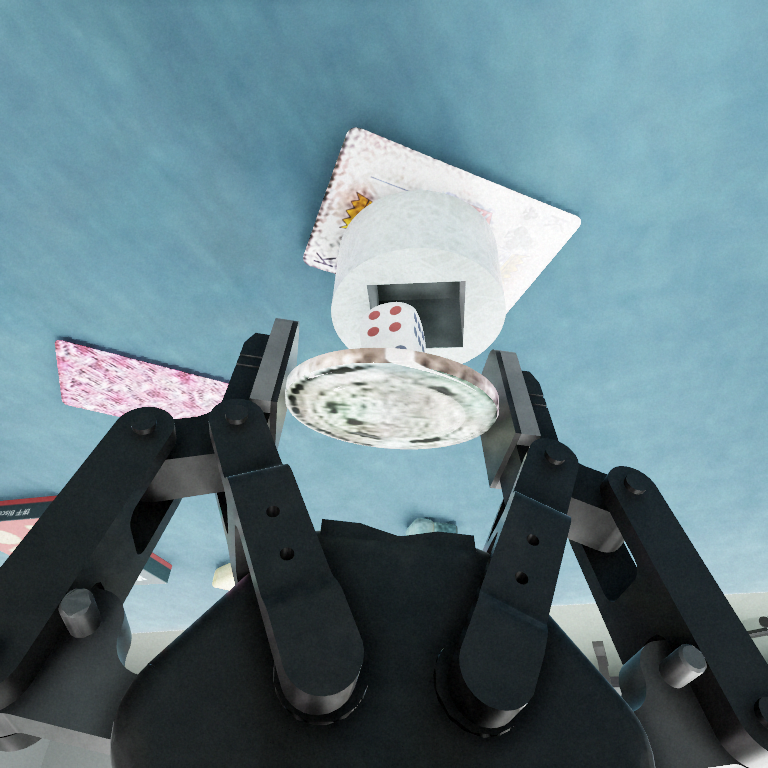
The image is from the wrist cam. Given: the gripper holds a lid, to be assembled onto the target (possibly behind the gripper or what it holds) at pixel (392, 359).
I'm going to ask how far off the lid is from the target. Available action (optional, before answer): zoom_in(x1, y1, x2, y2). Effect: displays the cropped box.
zoom_in(160, 190, 520, 550)
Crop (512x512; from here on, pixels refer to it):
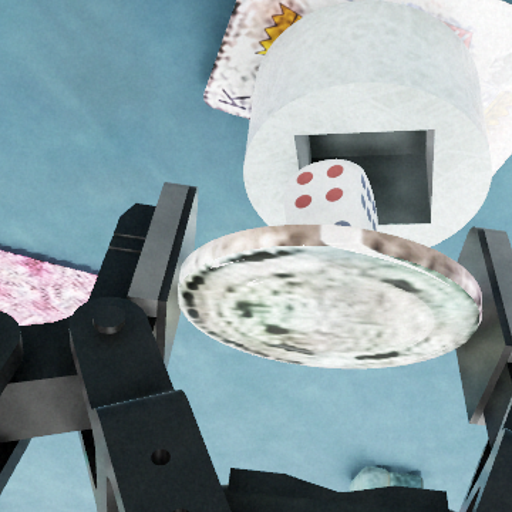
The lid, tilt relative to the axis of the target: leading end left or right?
Right
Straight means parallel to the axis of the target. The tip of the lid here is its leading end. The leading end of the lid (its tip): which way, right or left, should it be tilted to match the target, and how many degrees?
Left, 2.3°
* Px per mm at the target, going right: 4.5
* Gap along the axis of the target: 19.7 mm
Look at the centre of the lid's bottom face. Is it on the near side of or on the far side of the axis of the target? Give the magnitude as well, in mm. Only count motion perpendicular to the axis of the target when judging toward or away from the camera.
Near side, 4.8 mm
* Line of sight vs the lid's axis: 65.5 deg
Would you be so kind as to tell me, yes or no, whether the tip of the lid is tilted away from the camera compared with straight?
No
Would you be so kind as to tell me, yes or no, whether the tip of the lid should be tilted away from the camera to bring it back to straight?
Yes
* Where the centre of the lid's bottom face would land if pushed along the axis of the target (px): (331, 226)
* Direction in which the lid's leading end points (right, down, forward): [0.08, -0.89, 0.44]
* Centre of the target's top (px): (331, 241)
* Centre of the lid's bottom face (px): (328, 300)
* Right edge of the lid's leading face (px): (479, 311)
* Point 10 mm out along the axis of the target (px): (329, 277)
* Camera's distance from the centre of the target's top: 16.7 cm
